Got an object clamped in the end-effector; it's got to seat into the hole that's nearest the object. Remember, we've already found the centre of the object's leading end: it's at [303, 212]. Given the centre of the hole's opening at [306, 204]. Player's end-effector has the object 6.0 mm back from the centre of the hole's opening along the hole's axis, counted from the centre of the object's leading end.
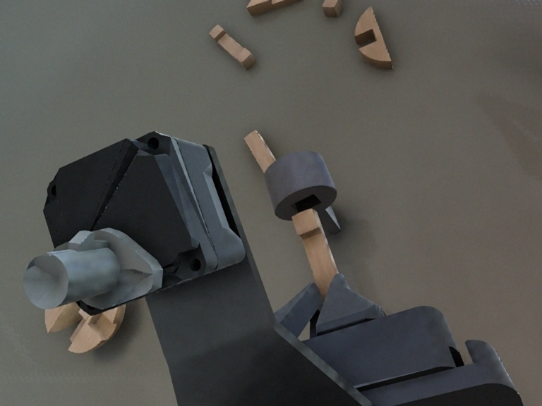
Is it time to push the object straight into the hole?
No. Swing the object's rear end 7° to the near side, pivoting on its leading end. Move the object 2.7 mm right and 3.9 mm to the far side. Then slide it straight in.
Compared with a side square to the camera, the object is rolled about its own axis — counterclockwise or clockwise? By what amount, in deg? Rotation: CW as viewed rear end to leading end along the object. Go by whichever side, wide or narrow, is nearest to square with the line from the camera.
counterclockwise, 12°
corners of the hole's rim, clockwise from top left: [289, 205], [313, 193], [321, 202], [299, 213]
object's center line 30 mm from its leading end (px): [322, 268]
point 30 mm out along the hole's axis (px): [325, 255]
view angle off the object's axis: 72°
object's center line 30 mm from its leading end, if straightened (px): [323, 265]
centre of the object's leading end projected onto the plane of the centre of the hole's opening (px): [300, 202]
